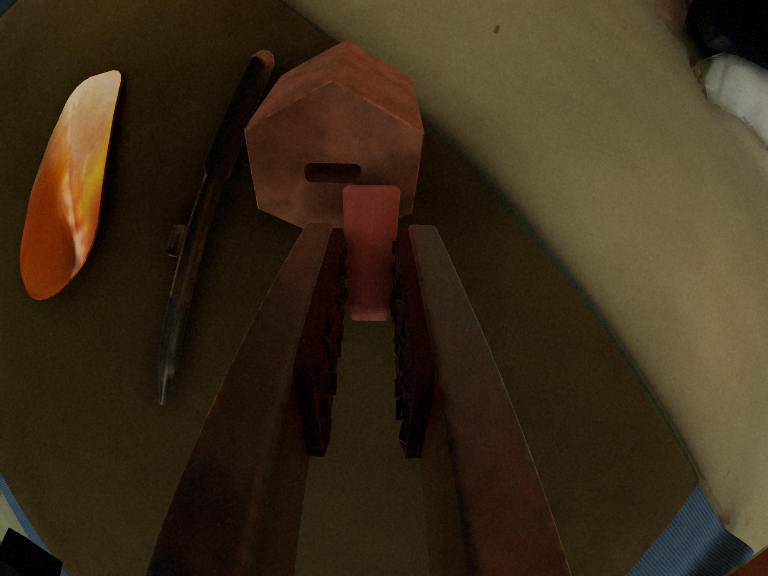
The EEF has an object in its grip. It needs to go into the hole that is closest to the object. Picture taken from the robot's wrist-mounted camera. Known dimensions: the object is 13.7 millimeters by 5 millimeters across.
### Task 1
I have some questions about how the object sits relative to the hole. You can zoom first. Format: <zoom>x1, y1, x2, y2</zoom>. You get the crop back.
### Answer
<zoom>240, 110, 490, 360</zoom>
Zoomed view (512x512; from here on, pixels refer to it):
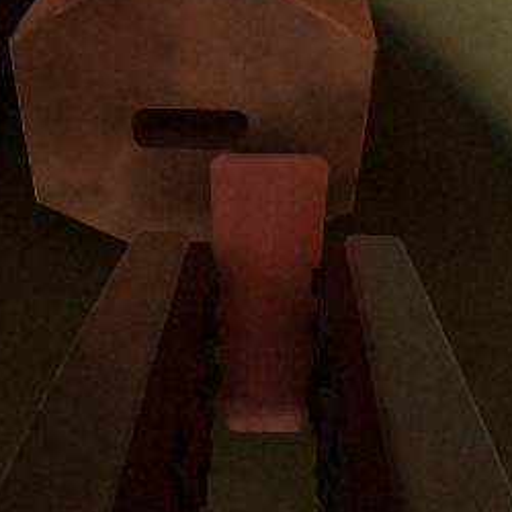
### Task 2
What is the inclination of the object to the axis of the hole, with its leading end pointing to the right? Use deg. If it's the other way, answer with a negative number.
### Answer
-1
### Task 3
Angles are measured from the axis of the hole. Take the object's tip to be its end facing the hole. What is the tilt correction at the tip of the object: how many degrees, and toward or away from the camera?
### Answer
8° away from the camera
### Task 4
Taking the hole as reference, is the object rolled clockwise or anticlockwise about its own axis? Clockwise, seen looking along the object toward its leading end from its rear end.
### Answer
Anticlockwise
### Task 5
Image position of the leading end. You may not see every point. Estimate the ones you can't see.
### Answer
(269, 164)
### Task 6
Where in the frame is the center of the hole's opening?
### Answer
(189, 129)
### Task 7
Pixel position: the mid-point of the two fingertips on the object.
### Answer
(266, 318)
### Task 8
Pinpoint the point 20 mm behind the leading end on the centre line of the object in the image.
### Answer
(267, 300)
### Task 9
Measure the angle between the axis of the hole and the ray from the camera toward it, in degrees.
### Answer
34°
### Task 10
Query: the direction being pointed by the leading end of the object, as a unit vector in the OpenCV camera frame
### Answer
[-0.01, -0.86, 0.51]
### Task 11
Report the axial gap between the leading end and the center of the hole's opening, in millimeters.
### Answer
7.8 mm
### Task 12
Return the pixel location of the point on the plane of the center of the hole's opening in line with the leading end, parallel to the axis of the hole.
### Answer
(270, 128)
